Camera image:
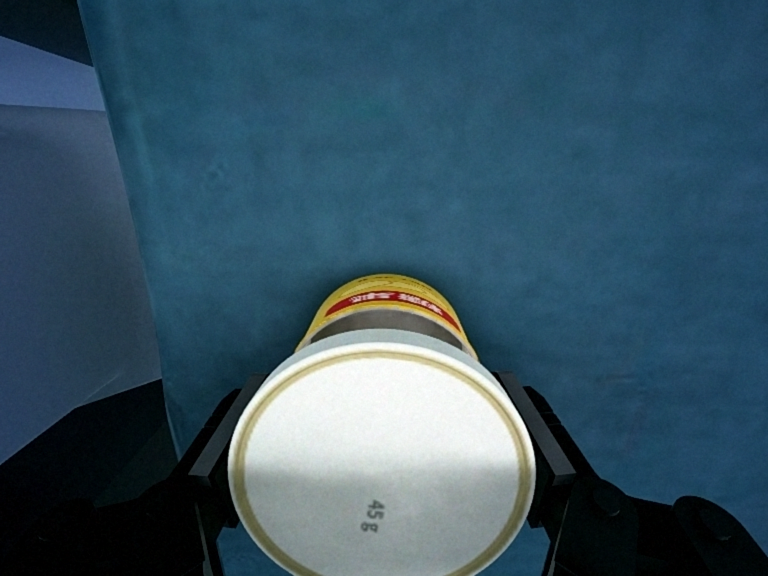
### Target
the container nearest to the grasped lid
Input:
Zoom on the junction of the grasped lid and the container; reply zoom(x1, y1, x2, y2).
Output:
zoom(190, 146, 620, 576)
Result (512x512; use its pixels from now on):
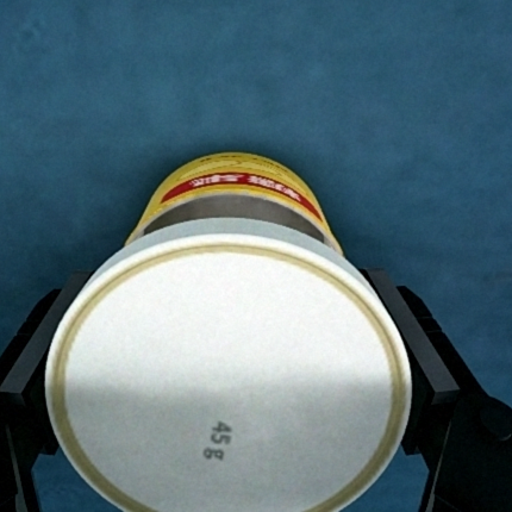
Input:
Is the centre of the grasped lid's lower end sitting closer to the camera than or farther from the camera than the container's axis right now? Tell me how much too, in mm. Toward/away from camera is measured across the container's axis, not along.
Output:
Closer, 3 mm
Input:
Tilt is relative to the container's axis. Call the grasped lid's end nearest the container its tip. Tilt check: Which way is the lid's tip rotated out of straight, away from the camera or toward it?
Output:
The tip is rotated 5.4° away from the camera.
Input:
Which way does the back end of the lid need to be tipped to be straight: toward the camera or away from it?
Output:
The back end needs to be tipped away from the camera.
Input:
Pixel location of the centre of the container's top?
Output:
[231, 299]
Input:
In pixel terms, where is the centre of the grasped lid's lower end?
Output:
[227, 373]
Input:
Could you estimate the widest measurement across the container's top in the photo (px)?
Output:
240 px
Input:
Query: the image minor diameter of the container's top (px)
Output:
198 px
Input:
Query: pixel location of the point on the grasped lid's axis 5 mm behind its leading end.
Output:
[227, 390]
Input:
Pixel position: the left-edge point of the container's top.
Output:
[111, 295]
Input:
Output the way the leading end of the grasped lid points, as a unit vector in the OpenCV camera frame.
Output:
[0.02, -0.24, 0.97]
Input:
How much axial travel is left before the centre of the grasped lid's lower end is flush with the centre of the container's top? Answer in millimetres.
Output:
31 mm
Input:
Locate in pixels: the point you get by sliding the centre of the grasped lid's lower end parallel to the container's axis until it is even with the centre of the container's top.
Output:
[230, 289]
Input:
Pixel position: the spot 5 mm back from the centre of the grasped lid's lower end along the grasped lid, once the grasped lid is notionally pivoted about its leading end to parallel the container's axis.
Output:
[227, 392]
